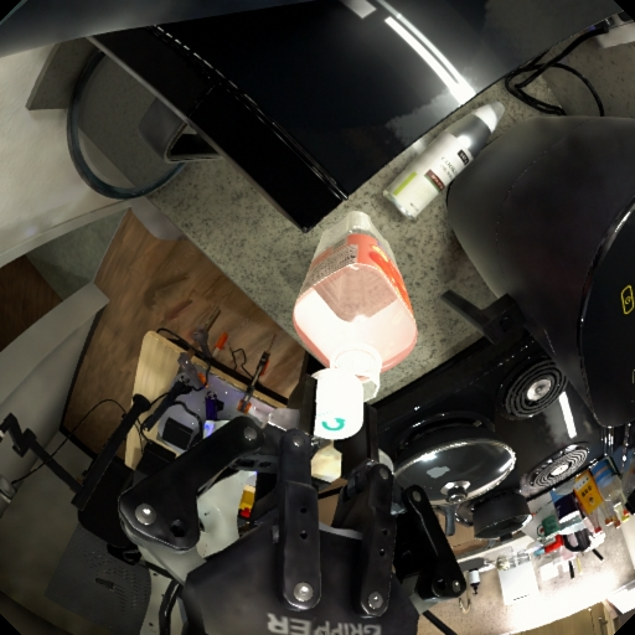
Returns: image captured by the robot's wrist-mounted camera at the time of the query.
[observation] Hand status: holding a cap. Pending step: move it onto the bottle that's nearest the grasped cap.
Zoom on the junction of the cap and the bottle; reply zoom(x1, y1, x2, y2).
zoom(260, 320, 400, 460)
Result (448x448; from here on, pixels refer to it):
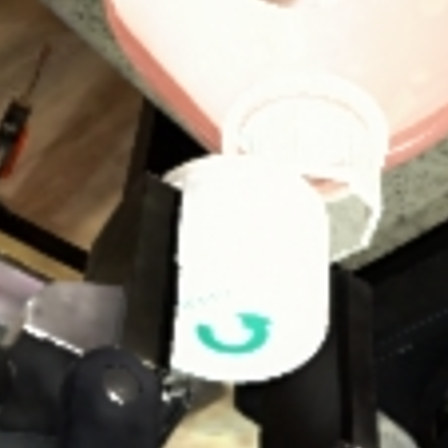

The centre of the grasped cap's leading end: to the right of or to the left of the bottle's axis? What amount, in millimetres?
12.7 mm left

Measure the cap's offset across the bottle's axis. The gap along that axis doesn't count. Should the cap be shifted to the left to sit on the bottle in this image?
No

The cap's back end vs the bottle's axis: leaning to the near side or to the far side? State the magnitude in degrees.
1° to the near side

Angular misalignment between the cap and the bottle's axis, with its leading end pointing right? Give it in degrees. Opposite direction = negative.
0

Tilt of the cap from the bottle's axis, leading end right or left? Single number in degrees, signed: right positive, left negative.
0

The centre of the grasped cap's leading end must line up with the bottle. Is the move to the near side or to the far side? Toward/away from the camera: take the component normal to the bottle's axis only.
Far side
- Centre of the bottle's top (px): (310, 218)
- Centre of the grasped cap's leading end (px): (236, 223)
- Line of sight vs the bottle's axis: 43°
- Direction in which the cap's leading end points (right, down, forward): [0.10, -0.49, 0.87]
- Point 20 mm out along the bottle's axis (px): (310, 303)
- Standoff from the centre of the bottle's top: 5.7 mm
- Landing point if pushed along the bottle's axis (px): (238, 201)
